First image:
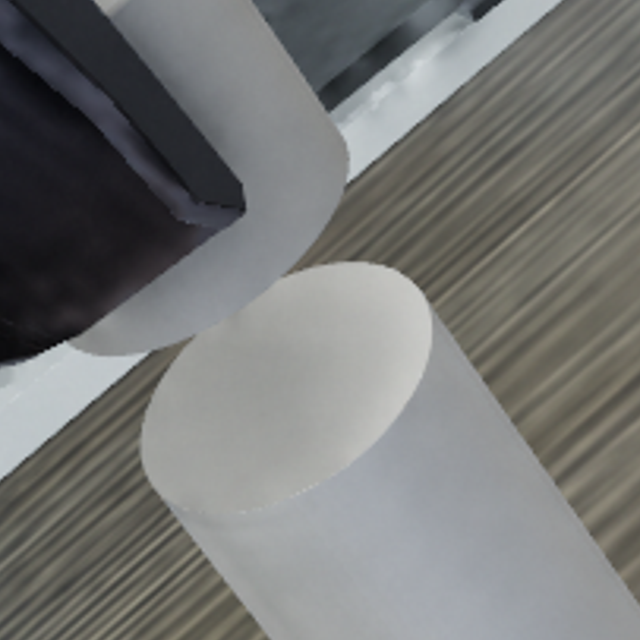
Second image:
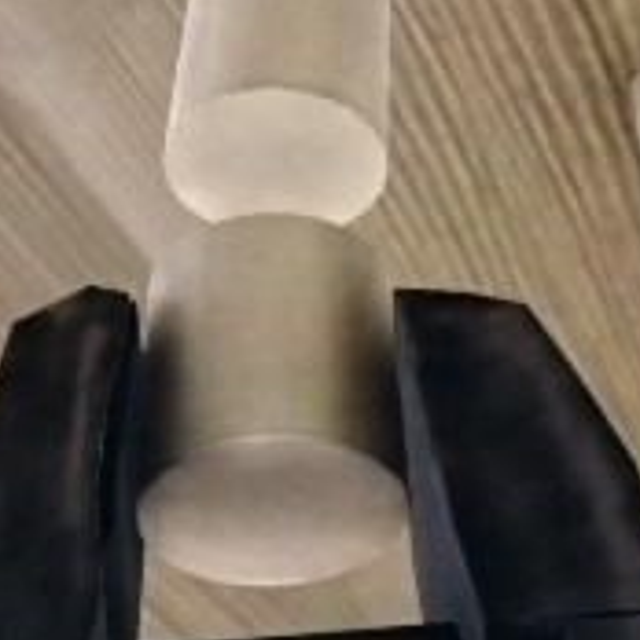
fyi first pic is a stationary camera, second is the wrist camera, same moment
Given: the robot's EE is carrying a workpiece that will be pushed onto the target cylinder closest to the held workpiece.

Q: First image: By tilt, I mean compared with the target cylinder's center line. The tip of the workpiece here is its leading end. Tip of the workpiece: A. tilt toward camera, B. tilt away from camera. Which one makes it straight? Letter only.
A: B

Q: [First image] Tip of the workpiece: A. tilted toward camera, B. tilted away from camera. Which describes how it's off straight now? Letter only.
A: A

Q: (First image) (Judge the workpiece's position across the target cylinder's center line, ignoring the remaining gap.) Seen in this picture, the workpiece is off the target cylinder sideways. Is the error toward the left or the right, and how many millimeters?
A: Toward the right, 1.8 mm
